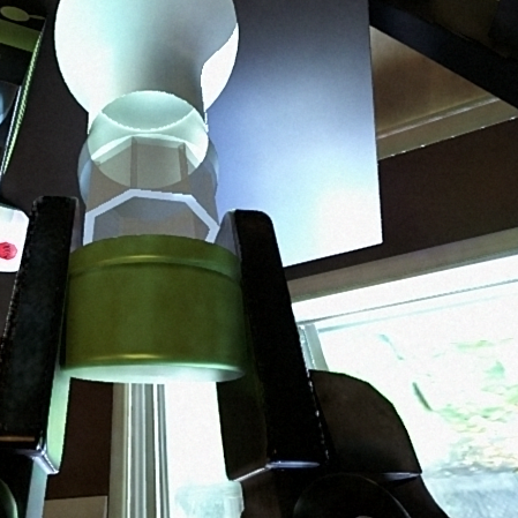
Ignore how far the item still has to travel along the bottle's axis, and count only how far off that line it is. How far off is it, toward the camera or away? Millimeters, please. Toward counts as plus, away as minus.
-3 mm
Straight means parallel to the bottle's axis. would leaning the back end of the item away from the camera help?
no
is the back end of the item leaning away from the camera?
yes
